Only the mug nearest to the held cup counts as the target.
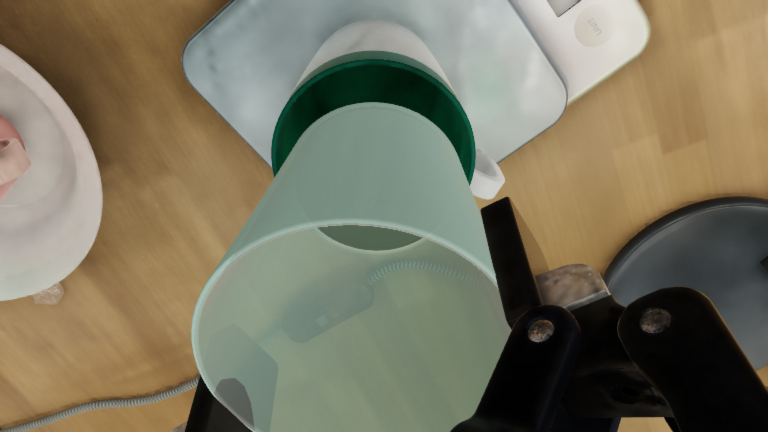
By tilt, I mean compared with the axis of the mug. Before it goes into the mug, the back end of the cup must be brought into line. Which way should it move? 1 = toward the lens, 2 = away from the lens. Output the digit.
1
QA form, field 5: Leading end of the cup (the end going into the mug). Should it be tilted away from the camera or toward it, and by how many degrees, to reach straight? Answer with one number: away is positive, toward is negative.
4.6°
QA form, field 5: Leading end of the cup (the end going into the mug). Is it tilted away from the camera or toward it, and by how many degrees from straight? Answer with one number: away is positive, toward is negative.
-4.6°
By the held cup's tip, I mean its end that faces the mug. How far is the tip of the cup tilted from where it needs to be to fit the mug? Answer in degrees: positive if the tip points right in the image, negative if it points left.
+2.5°
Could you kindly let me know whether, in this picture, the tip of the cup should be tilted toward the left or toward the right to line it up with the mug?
The tip should be tilted toward the left.
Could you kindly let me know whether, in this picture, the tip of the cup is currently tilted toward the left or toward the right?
The tip is tilted toward the right.
